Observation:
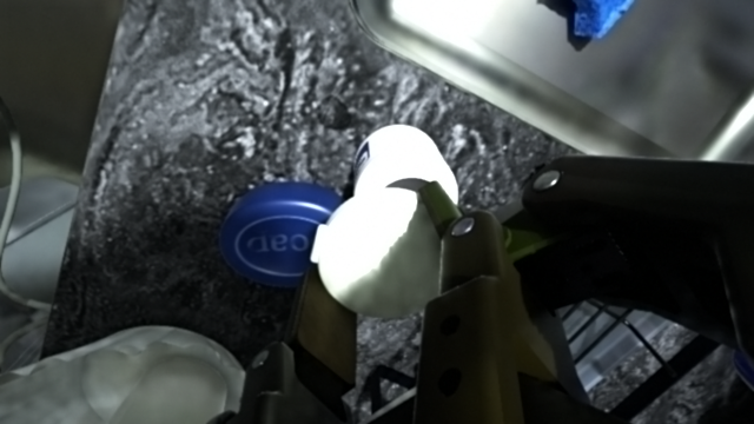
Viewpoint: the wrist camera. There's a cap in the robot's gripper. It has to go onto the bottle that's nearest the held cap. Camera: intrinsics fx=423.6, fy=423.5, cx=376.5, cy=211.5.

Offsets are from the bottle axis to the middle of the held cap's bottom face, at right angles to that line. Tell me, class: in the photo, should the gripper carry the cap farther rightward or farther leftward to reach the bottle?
It should carry it farther rightward.
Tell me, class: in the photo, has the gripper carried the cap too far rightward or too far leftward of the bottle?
It has carried it too far leftward.
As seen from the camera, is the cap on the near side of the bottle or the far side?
near
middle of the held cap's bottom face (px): (387, 250)
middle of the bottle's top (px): (409, 214)
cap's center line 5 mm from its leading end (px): (388, 258)
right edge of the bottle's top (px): (452, 204)
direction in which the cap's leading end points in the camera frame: [-0.05, -0.42, 0.90]
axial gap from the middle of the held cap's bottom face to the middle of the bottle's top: 46.9 mm
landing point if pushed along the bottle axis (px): (379, 194)
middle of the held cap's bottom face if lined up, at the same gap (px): (426, 273)
